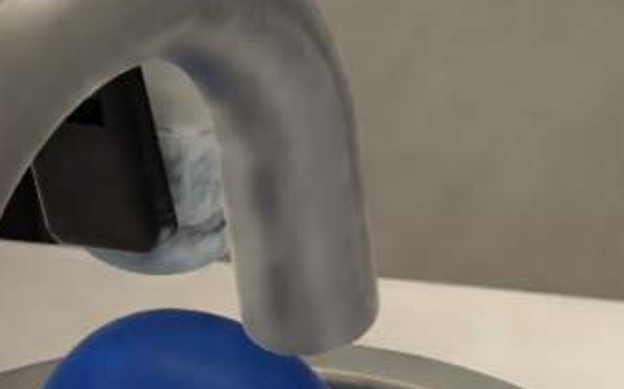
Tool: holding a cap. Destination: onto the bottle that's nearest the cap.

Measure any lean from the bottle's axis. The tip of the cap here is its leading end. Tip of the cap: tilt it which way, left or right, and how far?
9° to the right
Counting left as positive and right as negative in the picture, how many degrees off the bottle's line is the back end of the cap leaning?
-9°
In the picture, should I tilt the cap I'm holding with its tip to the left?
No
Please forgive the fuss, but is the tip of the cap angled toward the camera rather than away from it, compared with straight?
No
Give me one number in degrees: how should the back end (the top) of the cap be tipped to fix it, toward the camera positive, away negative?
-8°
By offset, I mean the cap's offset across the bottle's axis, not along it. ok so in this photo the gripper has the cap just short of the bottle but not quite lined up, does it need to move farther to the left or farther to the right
farther to the right
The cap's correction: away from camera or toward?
Toward the camera.
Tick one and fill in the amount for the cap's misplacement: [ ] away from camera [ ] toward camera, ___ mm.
Away from camera, 2 mm
